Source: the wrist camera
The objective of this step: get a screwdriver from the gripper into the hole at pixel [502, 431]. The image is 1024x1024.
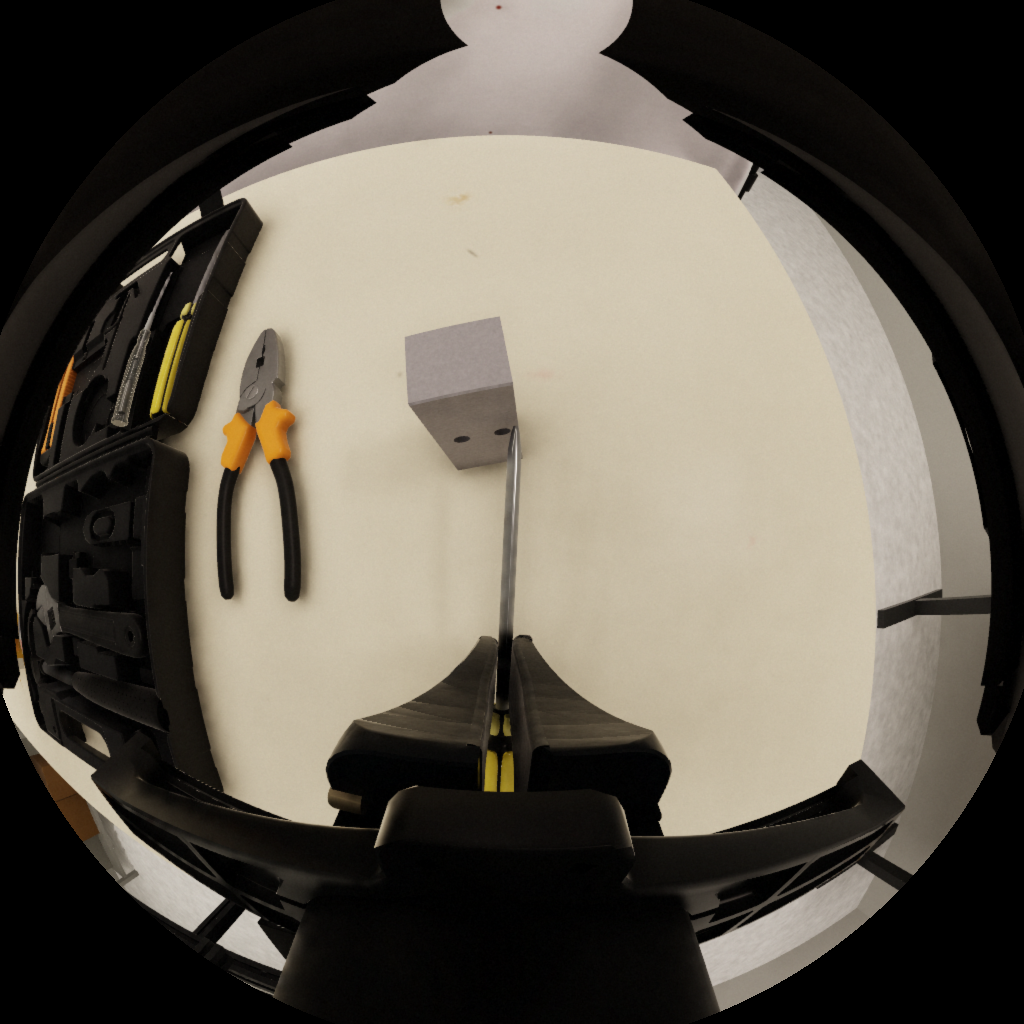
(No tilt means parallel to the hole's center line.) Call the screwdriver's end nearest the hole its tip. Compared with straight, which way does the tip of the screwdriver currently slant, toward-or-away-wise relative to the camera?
Toward the camera
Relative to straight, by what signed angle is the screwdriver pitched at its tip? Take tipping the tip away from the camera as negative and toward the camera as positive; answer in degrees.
+6°
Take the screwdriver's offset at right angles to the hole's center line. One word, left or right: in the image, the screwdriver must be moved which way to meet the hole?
left
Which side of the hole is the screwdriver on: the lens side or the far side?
the lens side
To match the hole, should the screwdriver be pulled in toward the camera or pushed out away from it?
Pushed out
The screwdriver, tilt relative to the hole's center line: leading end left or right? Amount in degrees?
Right, 12°
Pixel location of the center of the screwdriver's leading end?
(515, 426)
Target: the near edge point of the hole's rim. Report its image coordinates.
(501, 428)
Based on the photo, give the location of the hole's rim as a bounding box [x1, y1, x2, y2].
[494, 428, 510, 435]
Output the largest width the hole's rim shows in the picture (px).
17 px
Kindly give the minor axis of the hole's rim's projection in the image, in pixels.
6 px
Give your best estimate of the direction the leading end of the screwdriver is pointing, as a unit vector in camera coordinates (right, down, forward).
[0.05, -1.00, 0.07]
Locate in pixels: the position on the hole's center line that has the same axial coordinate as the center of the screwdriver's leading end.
(503, 438)
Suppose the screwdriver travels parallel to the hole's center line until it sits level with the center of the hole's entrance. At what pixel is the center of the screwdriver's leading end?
(514, 419)
